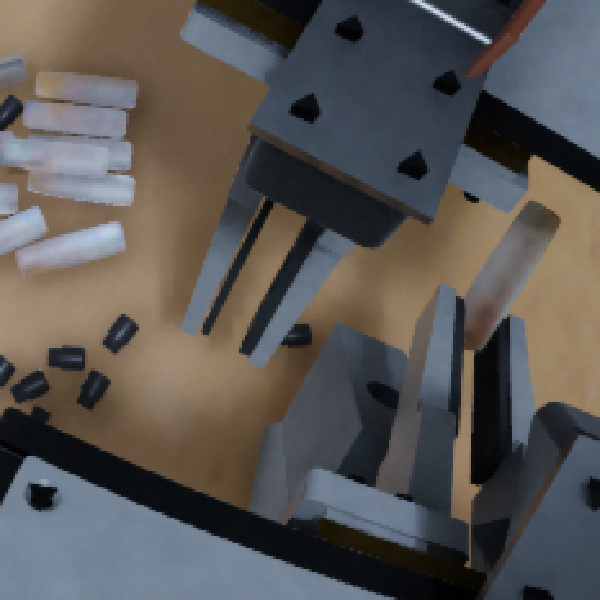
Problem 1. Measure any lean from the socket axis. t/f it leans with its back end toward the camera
true
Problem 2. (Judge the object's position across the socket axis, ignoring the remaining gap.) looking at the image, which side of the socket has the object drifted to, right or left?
right
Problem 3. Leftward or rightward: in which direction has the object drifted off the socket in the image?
Rightward
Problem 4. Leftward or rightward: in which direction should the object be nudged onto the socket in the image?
Leftward
